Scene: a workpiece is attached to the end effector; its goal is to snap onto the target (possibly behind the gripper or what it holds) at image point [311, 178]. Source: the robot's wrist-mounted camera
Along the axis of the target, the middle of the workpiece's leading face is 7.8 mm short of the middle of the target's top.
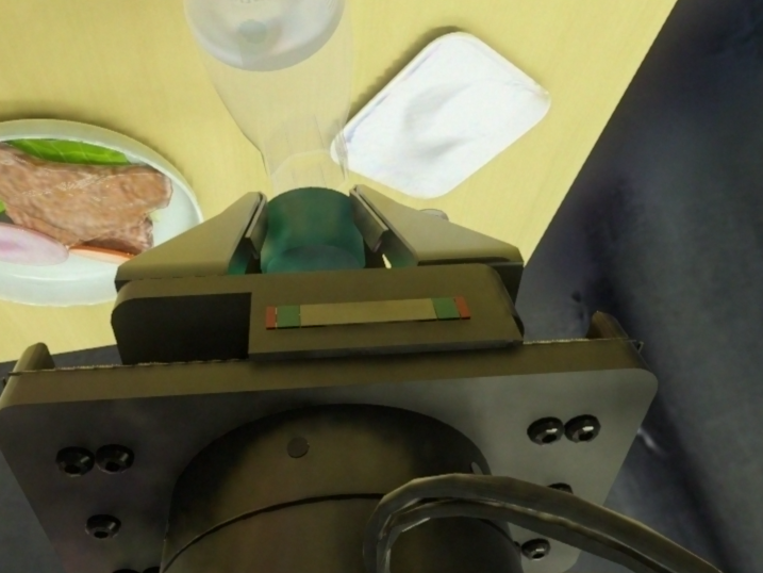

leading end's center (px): (311, 221)
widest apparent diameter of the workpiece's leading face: 104 px
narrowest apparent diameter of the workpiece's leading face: 64 px
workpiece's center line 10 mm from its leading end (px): (312, 247)
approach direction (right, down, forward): [-0.21, -0.80, 0.56]
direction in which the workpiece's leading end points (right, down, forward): [-0.05, -0.81, 0.59]
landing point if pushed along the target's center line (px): (306, 201)
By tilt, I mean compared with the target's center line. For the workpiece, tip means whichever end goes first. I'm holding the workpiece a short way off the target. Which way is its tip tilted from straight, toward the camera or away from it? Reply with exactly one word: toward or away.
away
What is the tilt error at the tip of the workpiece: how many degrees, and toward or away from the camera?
2° away from the camera
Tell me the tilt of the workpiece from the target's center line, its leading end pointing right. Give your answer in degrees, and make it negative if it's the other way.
9
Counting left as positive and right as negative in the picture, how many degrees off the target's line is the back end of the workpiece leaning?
9°
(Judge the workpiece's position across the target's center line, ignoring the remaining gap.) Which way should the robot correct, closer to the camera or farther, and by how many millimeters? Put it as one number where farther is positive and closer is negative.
-10 mm
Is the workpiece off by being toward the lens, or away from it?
Away from the lens, 10 mm.
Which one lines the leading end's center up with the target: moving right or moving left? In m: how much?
0.003 m right
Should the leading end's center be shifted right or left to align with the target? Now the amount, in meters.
0.003 m right
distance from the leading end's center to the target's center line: 0.011 m
